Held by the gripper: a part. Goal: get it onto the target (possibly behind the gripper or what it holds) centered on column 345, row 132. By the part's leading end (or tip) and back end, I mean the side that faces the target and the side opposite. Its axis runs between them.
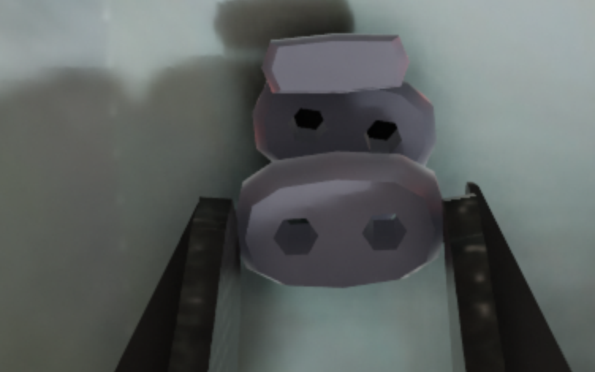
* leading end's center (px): (341,204)
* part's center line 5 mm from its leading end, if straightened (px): (341,219)
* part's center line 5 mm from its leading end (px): (340,225)
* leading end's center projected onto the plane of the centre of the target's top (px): (341,176)
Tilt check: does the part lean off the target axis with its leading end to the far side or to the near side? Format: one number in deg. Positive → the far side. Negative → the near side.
-7
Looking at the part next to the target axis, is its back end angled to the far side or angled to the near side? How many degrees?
7° to the far side
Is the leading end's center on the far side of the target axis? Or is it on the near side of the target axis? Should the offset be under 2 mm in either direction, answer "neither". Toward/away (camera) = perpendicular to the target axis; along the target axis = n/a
far side
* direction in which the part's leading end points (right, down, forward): [-0.04, -0.26, 0.96]
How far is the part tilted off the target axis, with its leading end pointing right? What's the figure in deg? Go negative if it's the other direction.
1
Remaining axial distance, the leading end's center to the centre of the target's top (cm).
Hard to tell when looking along the axis: probably 0.00 to 1.30 cm. A side view would help.
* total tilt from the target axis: 7°
